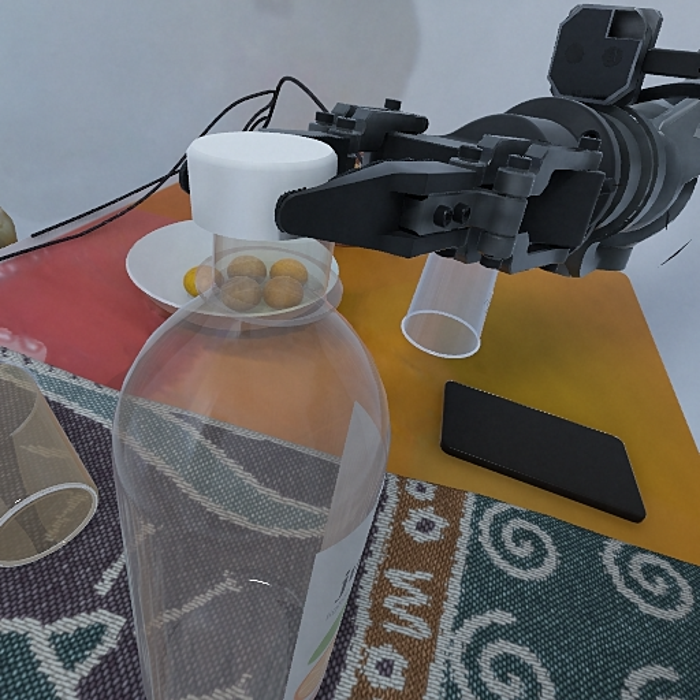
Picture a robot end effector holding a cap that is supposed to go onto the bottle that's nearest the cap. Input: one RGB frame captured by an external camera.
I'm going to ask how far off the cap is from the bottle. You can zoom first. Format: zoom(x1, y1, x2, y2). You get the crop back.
zoom(110, 100, 410, 400)
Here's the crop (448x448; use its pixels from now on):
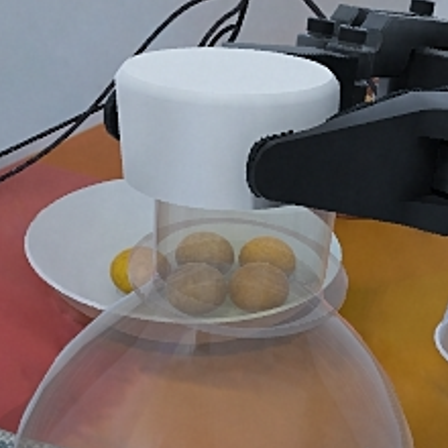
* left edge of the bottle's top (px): (128, 250)
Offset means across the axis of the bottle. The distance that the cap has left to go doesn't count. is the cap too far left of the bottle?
yes
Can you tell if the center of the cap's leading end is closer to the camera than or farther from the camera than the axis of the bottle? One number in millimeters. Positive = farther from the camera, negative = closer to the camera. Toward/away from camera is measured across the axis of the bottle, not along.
-1
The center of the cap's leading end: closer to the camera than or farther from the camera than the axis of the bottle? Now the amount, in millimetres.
1 mm closer
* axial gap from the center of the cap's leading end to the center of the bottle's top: 16 mm
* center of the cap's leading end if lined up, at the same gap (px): (249, 170)
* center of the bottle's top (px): (240, 262)
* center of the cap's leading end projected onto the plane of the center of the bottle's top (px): (223, 264)
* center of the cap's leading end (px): (231, 172)
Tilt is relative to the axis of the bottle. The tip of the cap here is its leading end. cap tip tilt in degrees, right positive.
5
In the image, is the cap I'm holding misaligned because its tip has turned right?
Yes
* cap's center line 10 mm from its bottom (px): (230, 106)
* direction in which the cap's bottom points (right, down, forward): [-0.07, 0.85, 0.53]
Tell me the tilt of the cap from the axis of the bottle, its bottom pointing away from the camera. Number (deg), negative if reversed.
-5
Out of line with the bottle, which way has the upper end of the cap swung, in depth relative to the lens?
Away from the lens
